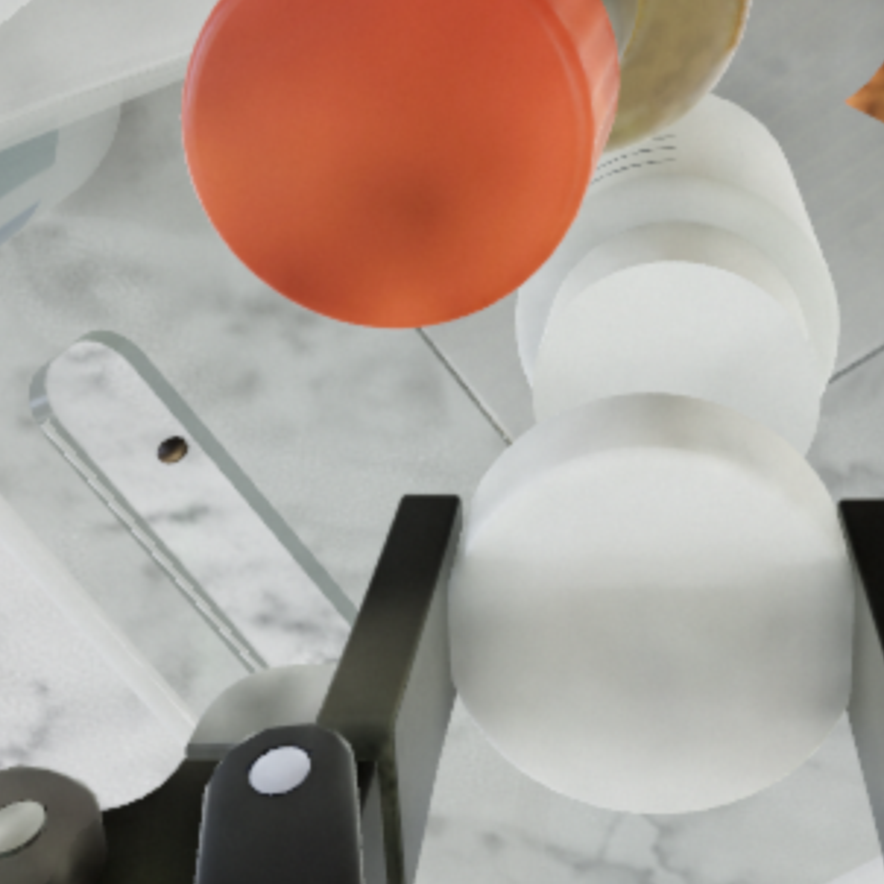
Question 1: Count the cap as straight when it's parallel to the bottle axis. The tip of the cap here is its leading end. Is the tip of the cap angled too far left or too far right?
Too far left

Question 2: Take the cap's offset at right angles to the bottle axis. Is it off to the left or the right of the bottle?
left

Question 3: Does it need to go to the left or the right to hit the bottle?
right

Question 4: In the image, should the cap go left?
No

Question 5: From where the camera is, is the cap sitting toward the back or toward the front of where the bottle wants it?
back
